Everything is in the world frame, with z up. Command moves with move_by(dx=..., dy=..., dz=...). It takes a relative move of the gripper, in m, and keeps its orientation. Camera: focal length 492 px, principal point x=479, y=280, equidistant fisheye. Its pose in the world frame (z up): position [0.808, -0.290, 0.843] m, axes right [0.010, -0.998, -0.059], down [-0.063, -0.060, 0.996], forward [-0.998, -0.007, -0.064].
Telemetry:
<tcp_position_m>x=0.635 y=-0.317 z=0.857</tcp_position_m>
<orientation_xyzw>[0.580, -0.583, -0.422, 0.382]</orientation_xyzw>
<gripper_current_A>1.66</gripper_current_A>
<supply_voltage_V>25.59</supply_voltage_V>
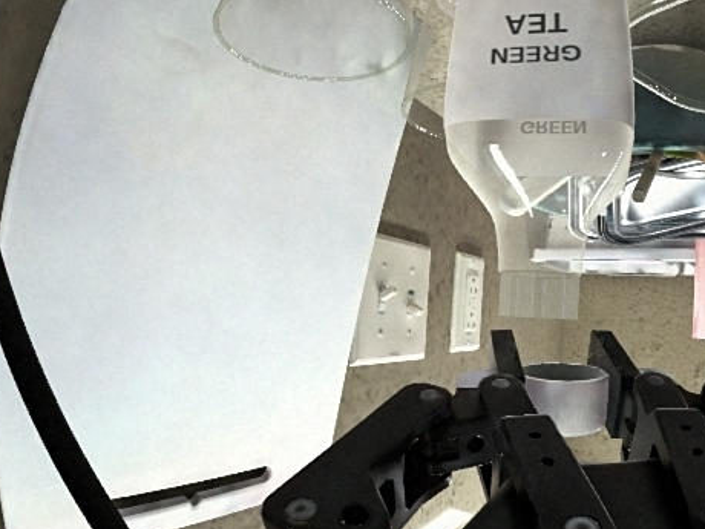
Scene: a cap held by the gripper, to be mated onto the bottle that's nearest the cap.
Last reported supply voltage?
25.59 V
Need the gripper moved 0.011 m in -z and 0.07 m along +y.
move_by(dx=0.000, dy=0.070, dz=-0.011)
